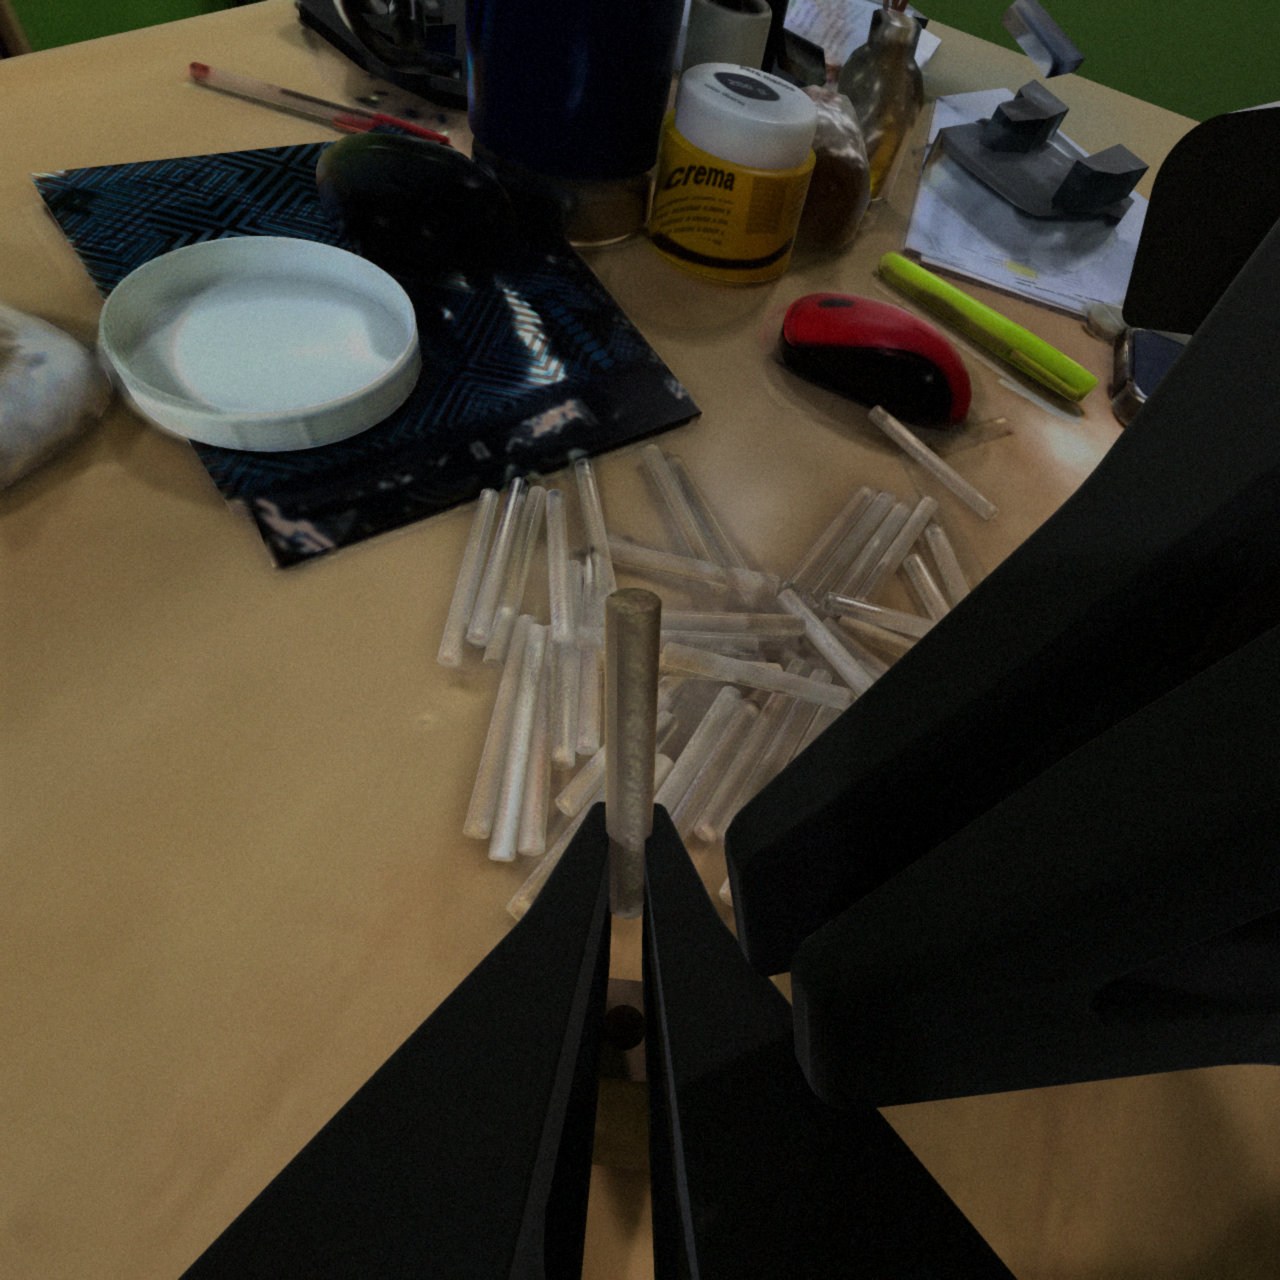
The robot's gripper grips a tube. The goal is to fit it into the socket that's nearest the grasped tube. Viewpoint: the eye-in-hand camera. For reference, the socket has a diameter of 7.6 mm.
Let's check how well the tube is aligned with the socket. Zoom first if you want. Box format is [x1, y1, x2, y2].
[400, 720, 790, 1110]
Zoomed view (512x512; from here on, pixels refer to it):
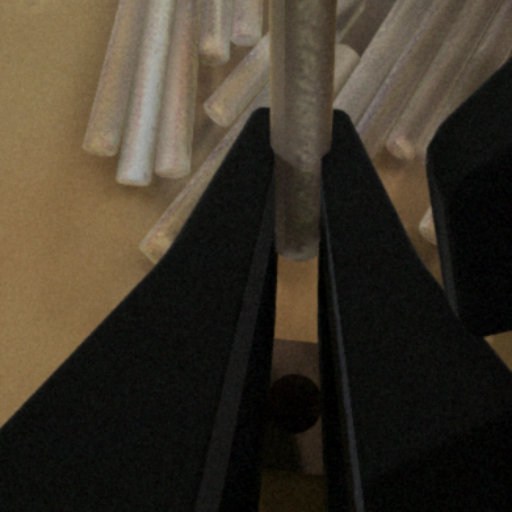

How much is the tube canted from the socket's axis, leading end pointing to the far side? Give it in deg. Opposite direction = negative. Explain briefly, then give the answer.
Leading end at (299, 239)
30 mm back along its center line: (302, 44)
If it were straight, that would be at (306, 57)
The difference has a component of 12.9 px to the far side
At about 6.82 px/mm, that's 12.9 / 6.82 = 1.9 mm
Its back end leans asin(1.9 / 30) = 4° that way, so its leading end points to the near side
So: -4

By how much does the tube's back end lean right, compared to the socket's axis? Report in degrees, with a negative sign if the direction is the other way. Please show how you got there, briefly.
Leading end at (299, 239)
30 mm back along its center line: (302, 44)
If it were straight, that would be at (306, 57)
The difference has a component of 3.8 px left
At about 9.75 px/mm, that's 3.8 / 9.75 = 0.4 mm
Its back end leans asin(0.4 / 30) = 1° that way, so its leading end points right
So: -1

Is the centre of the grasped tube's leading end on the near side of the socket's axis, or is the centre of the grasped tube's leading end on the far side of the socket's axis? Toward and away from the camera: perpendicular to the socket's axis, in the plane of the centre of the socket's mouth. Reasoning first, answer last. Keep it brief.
Leading end at (299, 239), socket at (294, 403)
Gap along the axis ≈ 26.4 mm
Pushed straight in, it lands at (295, 357)
Its miss has a component of 45.2 px to the far side
Scale that way ≈ 7.6 px/mm
Offset = 45.2 / 7.6 = 5.9 mm
So: far side

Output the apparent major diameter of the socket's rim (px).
61 px

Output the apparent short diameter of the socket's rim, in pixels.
57 px

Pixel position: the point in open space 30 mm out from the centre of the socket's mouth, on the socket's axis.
(299, 266)

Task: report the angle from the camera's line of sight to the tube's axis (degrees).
38 degrees

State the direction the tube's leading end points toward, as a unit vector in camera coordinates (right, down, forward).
[-0.02, 0.87, 0.49]
